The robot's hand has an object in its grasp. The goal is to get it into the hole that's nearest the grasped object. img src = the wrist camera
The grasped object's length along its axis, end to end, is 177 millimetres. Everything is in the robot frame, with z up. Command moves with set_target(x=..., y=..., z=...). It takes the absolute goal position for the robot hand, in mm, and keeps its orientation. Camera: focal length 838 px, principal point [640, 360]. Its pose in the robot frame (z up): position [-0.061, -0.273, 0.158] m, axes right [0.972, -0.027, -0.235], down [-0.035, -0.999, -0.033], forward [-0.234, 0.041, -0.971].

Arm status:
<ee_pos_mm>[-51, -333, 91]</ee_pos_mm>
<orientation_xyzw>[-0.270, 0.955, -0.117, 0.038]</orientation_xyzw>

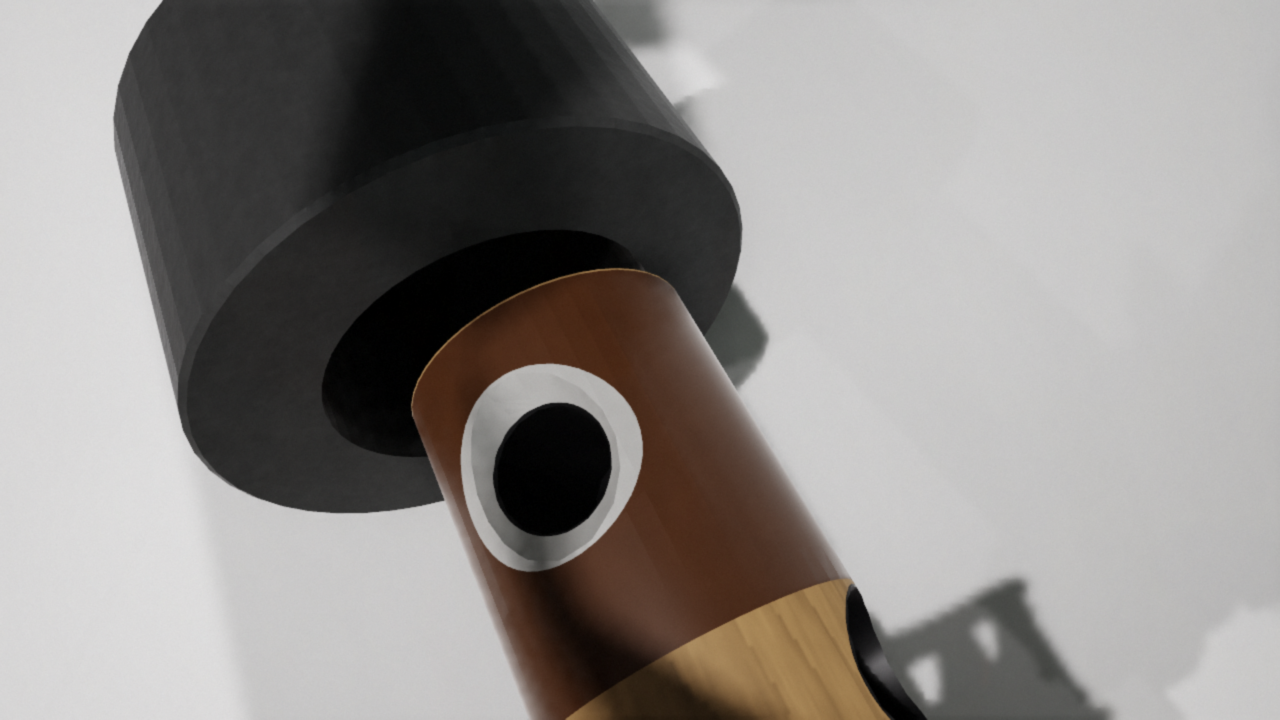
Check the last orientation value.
[-0.270, 0.955, -0.117, 0.038]
